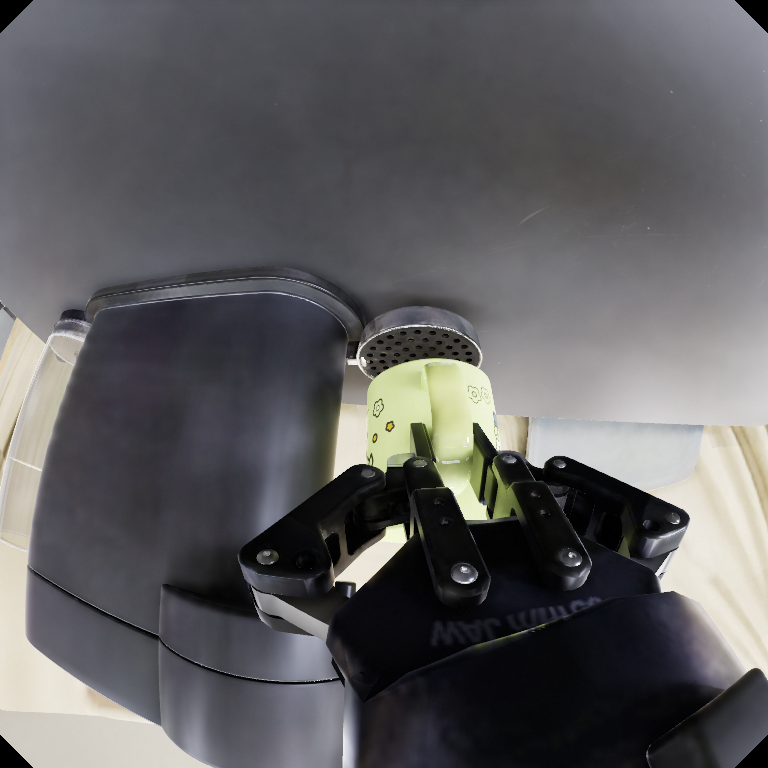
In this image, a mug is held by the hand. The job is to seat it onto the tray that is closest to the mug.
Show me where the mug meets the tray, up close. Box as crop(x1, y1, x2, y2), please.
crop(300, 280, 560, 540)
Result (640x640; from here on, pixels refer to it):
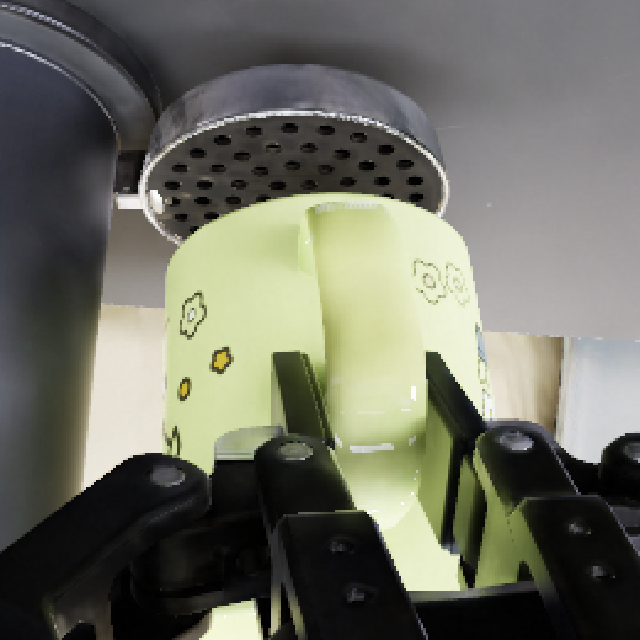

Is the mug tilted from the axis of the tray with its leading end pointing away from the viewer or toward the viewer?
away

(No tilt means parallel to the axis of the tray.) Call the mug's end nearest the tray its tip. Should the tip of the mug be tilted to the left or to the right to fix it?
The tip should be tilted to the right.

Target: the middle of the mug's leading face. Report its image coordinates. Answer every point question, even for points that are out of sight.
(317, 276)

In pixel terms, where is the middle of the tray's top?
(281, 203)

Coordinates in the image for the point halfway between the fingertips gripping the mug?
(352, 397)

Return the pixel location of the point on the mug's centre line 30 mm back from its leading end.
(324, 377)

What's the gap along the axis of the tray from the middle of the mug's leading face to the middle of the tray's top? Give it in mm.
23 mm

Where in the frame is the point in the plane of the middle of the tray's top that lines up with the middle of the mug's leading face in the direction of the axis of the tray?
(317, 202)

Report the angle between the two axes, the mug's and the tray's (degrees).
5 degrees
